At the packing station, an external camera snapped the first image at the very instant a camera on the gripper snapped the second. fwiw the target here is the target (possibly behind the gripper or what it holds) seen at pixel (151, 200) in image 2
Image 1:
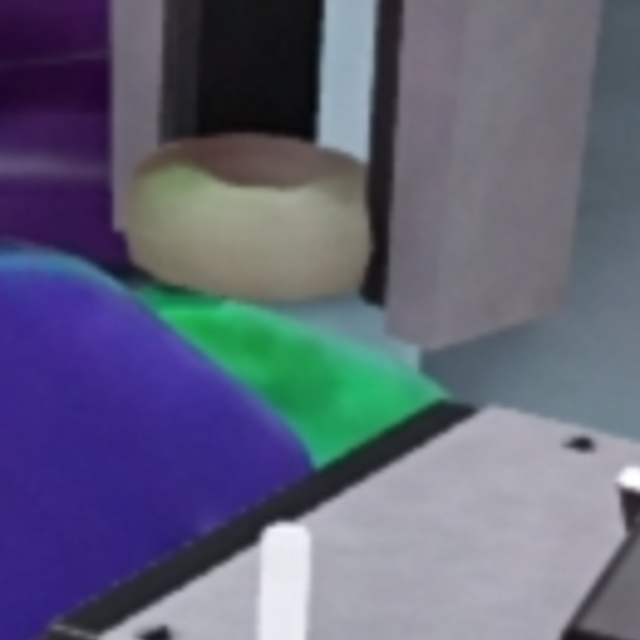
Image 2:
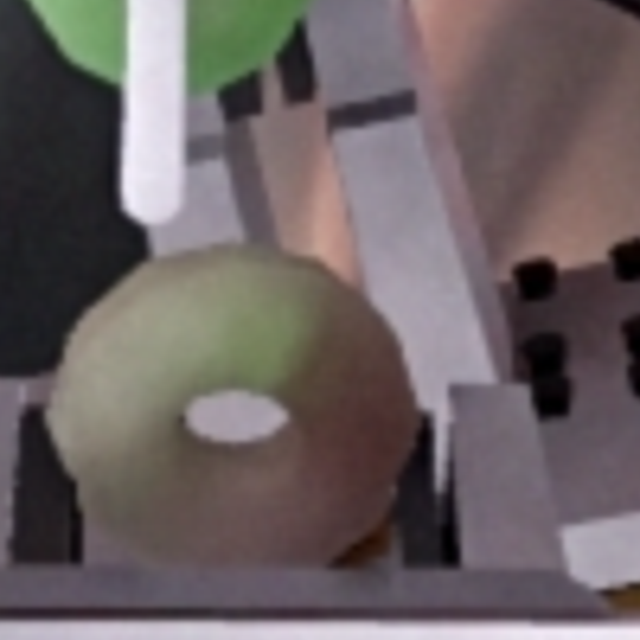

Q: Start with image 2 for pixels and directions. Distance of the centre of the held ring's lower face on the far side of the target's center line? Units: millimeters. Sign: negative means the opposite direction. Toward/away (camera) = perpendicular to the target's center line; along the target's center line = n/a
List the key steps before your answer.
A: Image 2: leading end at [234, 376], target at [151, 200]
Image 1: leading end at [255, 271], target at [287, 532]
Let g be the gap along the axis, d the offset away from image 2's camera, and s the offset to the right in image 2
s ≈ 4.6 mm
In image 2 it looks 8.5 mm out along the axis: 0.49 g + 0.87 d - 0.02 s = 8.5
In image 1 it looks 17.3 mm out along the axis: 0.92 g + 0.27 d + 0.27 s = 17.3
Solving: g = 17.4 mm, d = 0.1 mm
Final answer: 0.1
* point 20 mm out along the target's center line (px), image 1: [303, 254]
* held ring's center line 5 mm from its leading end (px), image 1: [259, 200]
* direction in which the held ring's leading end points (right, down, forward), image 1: [-0.11, 0.92, 0.38]
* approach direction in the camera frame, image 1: [-0.11, 0.92, 0.39]
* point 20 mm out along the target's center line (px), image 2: [141, 396]
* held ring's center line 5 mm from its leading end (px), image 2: [234, 429]
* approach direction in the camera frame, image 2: [0.00, -0.56, 0.83]
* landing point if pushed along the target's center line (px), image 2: [237, 207]
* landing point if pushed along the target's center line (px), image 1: [243, 510]
